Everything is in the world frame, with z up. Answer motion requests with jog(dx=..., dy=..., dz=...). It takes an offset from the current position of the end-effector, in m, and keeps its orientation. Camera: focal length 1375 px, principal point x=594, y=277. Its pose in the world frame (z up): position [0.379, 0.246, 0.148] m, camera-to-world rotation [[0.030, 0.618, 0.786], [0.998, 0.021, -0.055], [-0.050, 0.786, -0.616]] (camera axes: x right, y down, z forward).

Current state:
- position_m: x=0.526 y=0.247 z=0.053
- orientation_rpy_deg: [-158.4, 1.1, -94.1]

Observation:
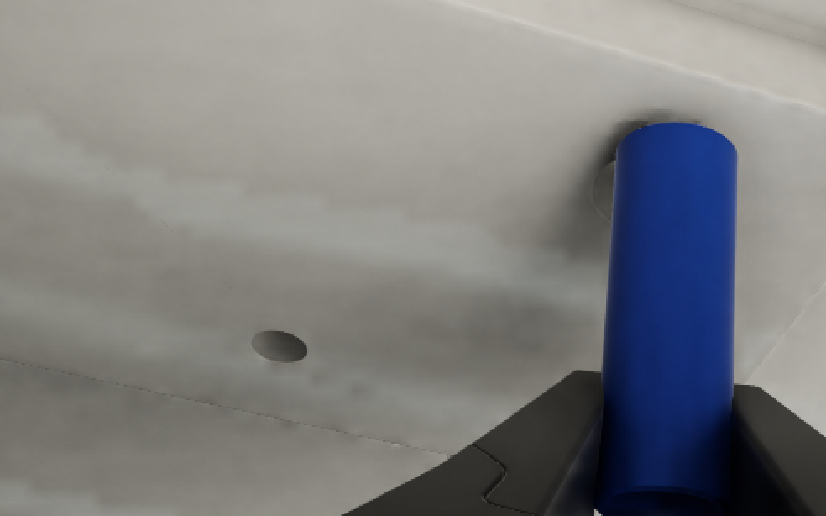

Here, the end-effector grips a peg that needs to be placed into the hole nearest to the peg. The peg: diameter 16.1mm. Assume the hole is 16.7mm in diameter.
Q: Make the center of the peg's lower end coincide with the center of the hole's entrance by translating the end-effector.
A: jog(dx=0.011, dy=-0.003, dz=-0.002)
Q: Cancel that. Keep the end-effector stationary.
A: jog(dx=0.000, dy=0.000, dz=0.000)
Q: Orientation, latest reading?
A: [-158.4, 1.1, -94.1]
